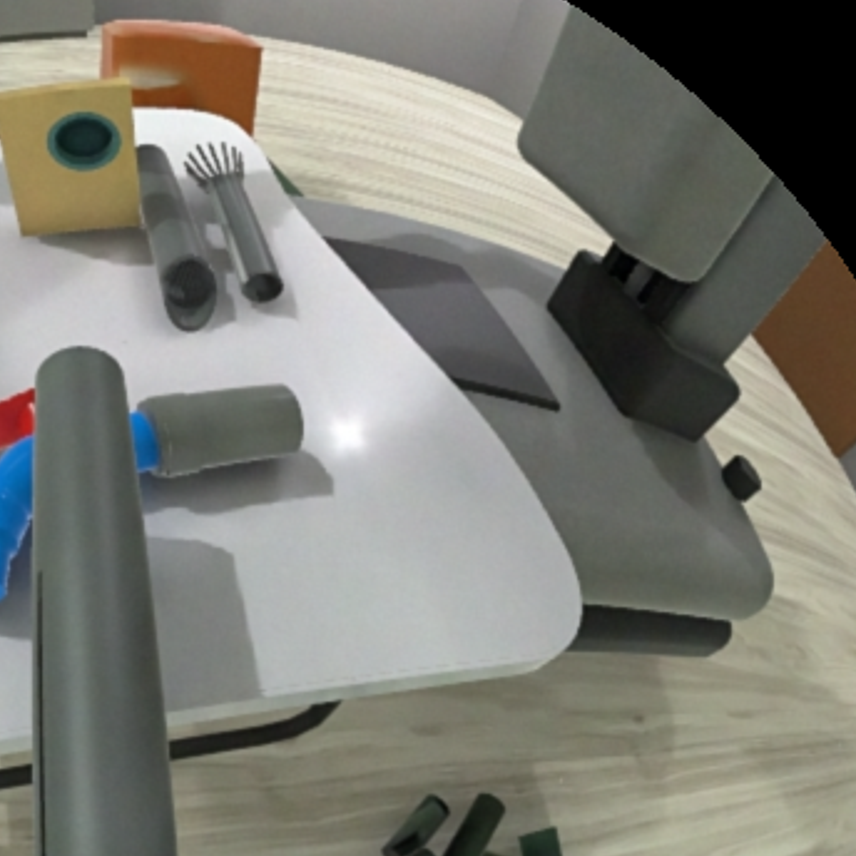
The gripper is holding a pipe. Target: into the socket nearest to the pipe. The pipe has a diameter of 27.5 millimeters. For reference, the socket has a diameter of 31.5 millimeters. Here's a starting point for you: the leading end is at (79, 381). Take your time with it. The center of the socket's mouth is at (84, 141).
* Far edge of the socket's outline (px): (84, 165)
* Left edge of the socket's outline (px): (53, 143)
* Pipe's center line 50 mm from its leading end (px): (85, 487)
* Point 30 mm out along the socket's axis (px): (84, 157)
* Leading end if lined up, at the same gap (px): (94, 357)
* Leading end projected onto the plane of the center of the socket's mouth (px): (75, 156)
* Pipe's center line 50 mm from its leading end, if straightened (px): (82, 498)
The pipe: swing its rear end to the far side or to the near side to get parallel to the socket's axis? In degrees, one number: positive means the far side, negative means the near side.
5.0
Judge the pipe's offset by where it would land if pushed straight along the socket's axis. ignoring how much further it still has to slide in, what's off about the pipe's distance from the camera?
it's too far
